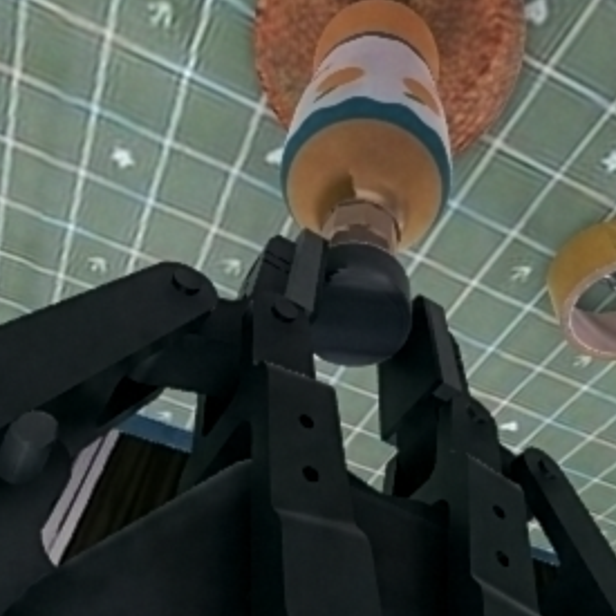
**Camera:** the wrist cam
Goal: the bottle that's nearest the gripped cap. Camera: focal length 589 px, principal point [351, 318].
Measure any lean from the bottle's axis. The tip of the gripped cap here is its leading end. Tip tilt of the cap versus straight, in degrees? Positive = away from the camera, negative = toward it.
+4°
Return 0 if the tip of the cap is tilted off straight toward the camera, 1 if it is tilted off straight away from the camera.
1
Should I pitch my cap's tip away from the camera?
No.
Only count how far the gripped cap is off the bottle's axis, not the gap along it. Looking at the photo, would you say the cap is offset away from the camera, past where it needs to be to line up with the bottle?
No
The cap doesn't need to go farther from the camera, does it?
Yes, it does.
